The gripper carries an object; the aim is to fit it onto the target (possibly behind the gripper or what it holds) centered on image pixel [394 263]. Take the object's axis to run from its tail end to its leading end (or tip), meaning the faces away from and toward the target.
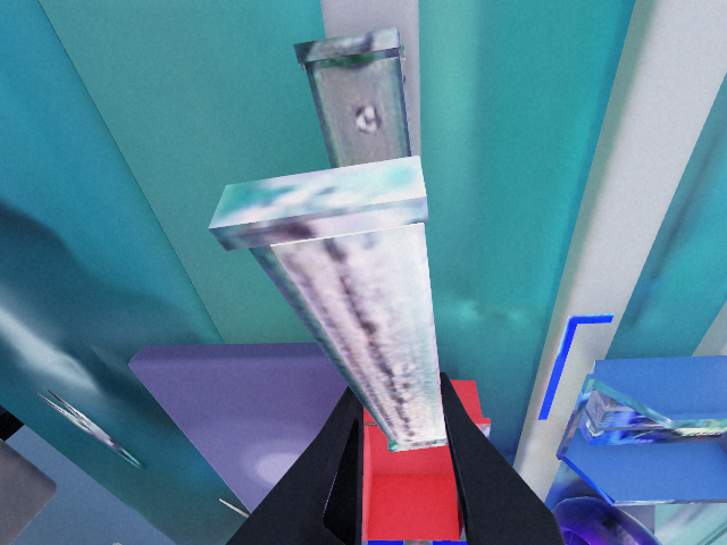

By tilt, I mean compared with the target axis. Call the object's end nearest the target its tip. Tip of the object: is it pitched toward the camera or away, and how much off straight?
Toward, 19°

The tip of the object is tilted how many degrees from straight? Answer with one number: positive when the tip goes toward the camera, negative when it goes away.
+19°

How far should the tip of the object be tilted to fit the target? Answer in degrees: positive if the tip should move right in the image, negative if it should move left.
+7°

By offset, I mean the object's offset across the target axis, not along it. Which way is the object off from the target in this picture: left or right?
right

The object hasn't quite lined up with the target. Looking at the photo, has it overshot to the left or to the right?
It has overshot to the right.

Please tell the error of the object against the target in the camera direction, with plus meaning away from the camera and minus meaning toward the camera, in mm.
+23.8 mm
